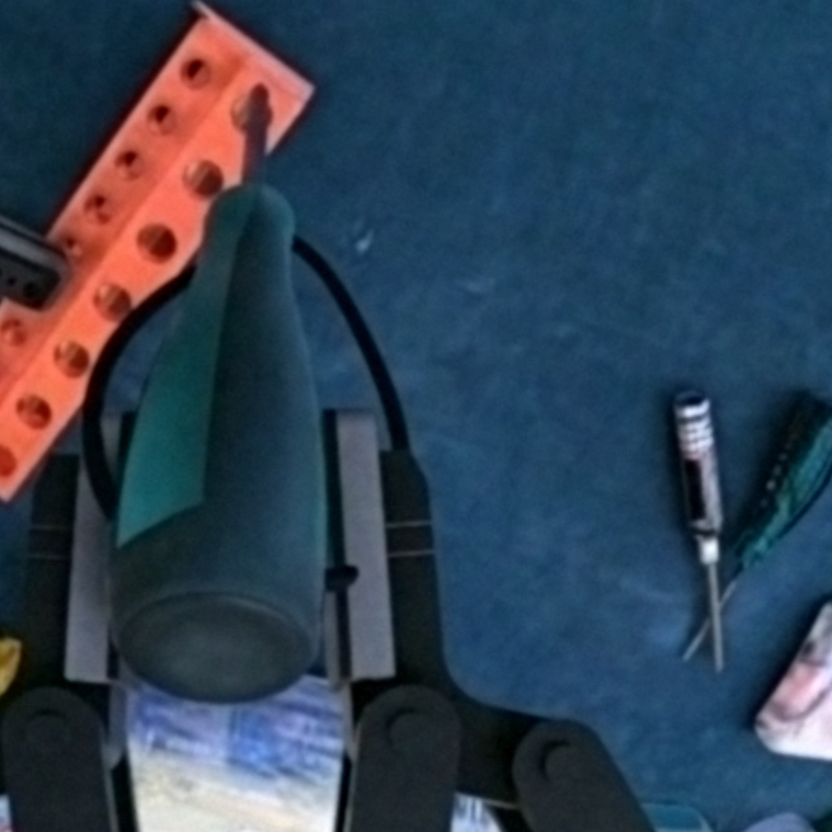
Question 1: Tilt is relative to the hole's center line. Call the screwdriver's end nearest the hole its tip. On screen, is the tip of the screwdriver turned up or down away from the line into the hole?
up
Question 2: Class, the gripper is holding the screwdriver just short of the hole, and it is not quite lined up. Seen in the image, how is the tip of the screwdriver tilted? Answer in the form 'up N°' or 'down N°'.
up 14°
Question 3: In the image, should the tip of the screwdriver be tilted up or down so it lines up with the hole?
down
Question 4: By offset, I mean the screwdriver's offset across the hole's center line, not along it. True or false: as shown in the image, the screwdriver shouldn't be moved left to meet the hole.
False
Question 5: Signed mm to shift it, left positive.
3 mm
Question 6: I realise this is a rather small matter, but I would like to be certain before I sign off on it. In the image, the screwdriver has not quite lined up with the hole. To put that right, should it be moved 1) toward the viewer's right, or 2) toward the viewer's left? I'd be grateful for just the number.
2
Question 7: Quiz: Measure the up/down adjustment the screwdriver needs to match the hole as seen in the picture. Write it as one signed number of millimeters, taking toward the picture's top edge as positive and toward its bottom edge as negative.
-9 mm
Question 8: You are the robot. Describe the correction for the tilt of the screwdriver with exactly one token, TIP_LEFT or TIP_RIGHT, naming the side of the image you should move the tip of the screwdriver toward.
TIP_RIGHT
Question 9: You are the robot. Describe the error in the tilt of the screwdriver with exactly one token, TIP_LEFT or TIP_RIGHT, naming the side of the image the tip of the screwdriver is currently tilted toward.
TIP_LEFT
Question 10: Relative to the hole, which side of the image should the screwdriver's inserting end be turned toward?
Right
